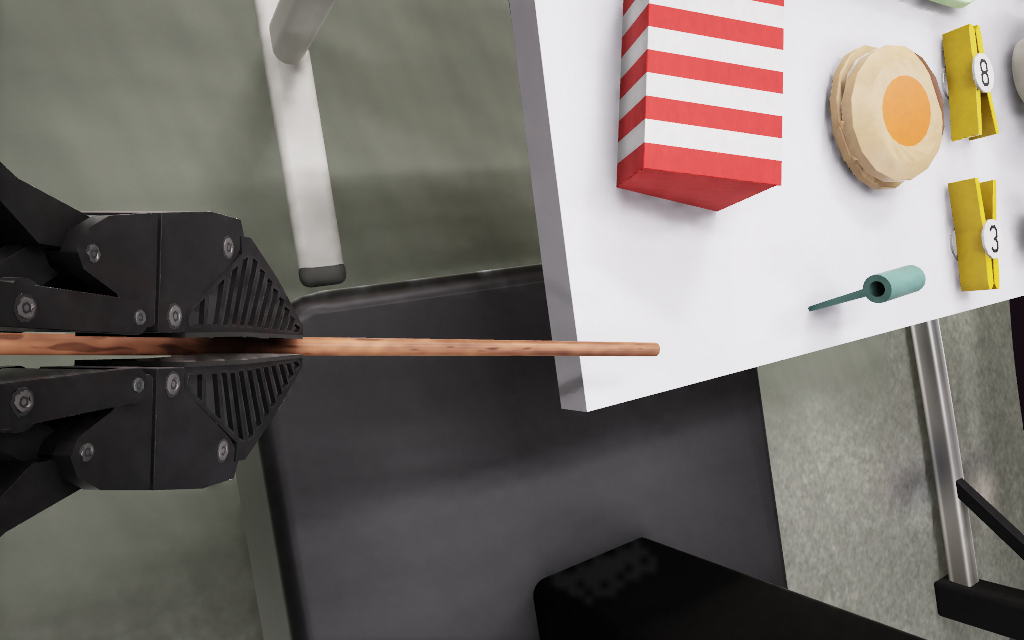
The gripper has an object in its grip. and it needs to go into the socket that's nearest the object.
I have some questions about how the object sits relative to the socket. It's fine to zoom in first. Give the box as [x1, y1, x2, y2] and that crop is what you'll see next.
[500, 30, 990, 520]
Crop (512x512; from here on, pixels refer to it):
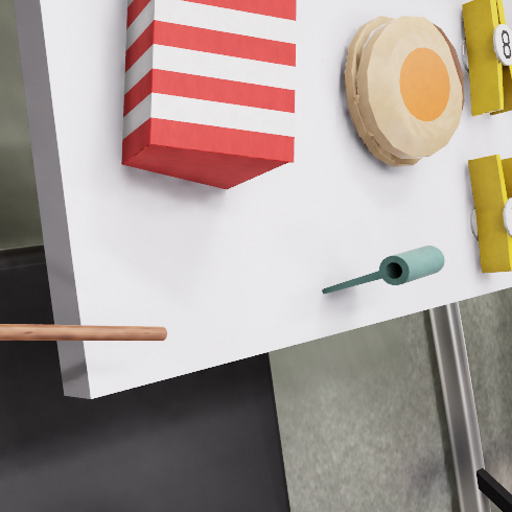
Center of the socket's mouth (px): [393, 270]
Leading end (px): [164, 333]
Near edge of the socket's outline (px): [401, 268]
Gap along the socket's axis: 155 mm
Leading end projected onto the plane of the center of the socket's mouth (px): [403, 262]
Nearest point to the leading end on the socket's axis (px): [156, 342]

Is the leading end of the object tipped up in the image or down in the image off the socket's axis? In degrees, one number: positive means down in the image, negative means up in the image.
15

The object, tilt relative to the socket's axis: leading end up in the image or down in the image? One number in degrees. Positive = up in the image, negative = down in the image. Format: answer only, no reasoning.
-15

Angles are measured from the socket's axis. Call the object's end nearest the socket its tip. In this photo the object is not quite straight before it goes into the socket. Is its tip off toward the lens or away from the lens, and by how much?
Toward the lens, 12°

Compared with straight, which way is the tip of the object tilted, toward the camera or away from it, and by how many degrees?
Toward the camera, 12°

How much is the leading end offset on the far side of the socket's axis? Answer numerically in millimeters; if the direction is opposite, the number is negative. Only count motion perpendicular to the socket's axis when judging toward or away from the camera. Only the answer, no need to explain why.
-6
